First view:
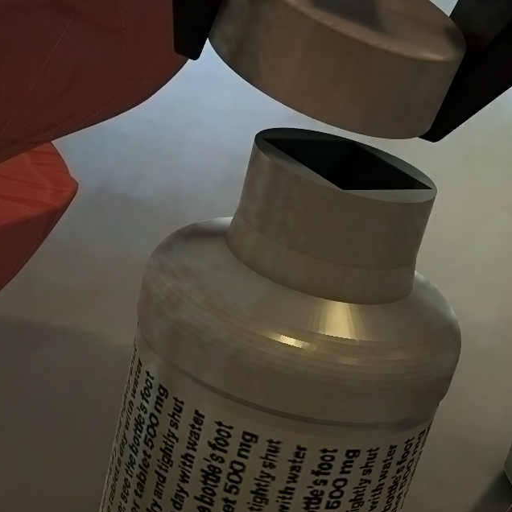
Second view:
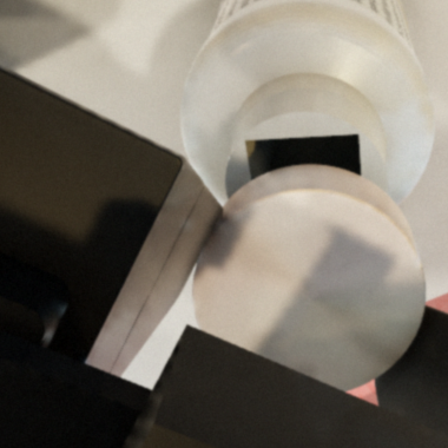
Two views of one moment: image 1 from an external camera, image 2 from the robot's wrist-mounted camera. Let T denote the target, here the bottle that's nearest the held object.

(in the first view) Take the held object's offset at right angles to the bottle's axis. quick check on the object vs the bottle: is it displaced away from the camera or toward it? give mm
away from the camera, 7.3 mm
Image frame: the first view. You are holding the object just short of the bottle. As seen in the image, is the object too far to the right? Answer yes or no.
No
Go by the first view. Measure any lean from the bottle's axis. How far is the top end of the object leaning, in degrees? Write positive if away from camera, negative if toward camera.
-8°
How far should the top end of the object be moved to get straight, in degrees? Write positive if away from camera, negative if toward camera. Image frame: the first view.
+8°
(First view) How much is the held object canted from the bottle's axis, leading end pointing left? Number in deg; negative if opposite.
7
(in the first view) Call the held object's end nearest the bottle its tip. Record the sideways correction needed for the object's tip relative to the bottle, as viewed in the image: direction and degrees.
Right, 7°
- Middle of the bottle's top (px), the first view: (347, 163)
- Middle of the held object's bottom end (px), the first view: (323, 73)
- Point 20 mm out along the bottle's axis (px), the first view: (380, 45)
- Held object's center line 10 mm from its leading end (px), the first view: (345, 17)
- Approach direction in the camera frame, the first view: [-0.31, 0.85, 0.42]
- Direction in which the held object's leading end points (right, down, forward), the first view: [-0.43, 0.74, 0.52]
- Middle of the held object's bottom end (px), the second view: (312, 265)
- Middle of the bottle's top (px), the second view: (307, 187)
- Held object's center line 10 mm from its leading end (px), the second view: (311, 289)
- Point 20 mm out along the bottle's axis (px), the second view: (304, 243)
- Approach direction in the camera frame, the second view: [-0.09, -0.55, 0.83]
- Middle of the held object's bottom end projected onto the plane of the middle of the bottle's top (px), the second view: (313, 233)
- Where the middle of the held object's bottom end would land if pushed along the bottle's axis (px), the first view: (306, 138)
